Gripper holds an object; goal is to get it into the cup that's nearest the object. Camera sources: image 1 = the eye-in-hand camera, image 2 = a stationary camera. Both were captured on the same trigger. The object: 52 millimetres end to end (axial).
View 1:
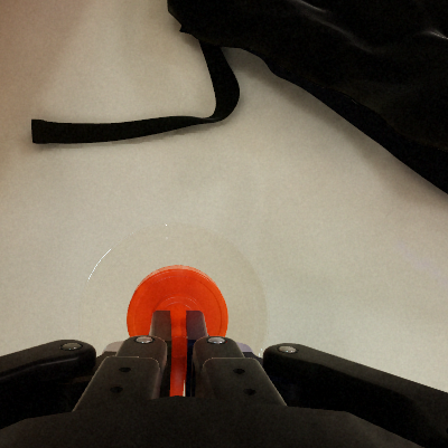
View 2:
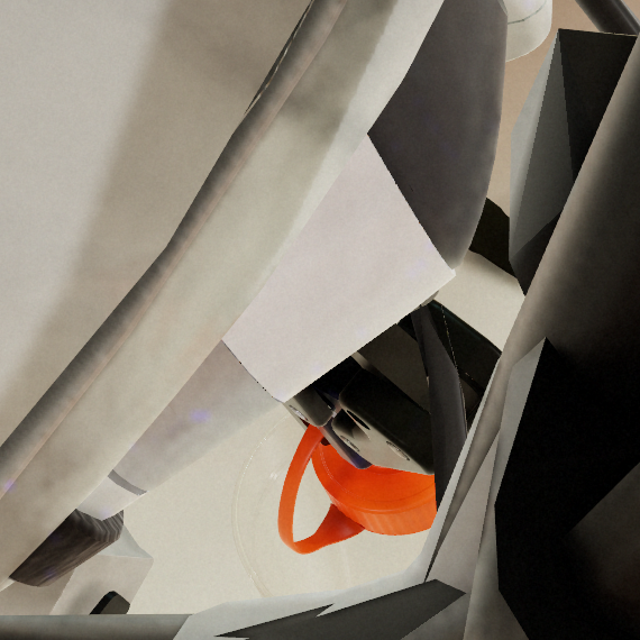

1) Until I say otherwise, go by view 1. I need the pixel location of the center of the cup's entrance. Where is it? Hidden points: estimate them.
(175, 311)

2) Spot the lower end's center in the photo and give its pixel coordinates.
(177, 315)

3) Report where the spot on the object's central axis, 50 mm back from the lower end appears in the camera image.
(178, 348)

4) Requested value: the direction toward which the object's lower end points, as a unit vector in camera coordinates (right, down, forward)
[-0.06, 0.01, 1.00]

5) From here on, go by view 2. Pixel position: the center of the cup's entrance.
(413, 505)

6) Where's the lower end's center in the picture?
(400, 460)

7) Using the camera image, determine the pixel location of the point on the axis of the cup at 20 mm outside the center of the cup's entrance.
(412, 454)

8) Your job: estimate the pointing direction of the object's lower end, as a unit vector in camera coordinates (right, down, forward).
[0.24, 0.47, 0.85]

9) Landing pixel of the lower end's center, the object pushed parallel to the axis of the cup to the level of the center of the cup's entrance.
(402, 520)

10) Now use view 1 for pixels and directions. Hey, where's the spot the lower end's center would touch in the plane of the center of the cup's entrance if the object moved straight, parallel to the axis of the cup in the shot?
(177, 323)

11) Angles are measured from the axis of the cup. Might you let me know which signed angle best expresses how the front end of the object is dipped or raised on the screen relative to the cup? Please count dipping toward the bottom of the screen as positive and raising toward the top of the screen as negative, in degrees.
-20°

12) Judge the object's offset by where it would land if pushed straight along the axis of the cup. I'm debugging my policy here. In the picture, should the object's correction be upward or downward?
Upward

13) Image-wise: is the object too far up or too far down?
Too far down

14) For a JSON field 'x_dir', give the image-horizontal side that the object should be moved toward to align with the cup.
left

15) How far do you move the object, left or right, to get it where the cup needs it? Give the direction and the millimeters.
1 mm left
